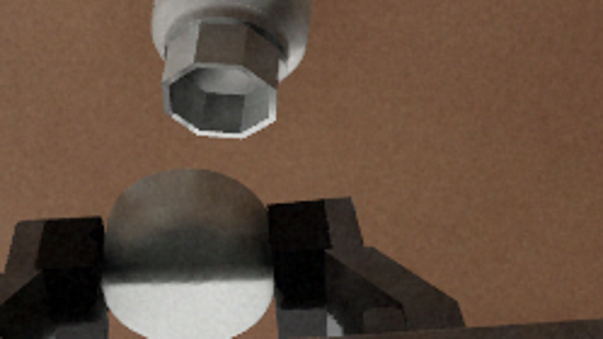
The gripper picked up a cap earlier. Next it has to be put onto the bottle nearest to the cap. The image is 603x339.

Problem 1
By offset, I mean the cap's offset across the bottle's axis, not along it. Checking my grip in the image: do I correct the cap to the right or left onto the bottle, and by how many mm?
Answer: Right, 2.0 mm

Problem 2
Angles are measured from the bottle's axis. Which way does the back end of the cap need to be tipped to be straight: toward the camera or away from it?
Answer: The back end needs to be tipped away from the camera.

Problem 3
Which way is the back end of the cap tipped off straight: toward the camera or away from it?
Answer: The back end is tipped toward the camera.

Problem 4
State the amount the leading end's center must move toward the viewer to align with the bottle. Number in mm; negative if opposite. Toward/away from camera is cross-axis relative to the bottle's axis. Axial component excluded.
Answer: -2.8

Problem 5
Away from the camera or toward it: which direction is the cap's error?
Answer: Toward the camera.

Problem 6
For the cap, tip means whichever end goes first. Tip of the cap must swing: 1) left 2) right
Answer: 2

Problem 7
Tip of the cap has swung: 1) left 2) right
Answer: 1
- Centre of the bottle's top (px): (219, 101)
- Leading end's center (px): (189, 232)
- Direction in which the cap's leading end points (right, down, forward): [0.03, -0.59, 0.81]
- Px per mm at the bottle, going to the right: 5.0

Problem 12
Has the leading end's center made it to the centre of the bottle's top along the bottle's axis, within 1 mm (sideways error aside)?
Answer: No
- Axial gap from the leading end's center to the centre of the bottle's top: 33.1 mm
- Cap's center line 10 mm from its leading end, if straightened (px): (181, 280)
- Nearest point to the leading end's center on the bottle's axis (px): (198, 242)
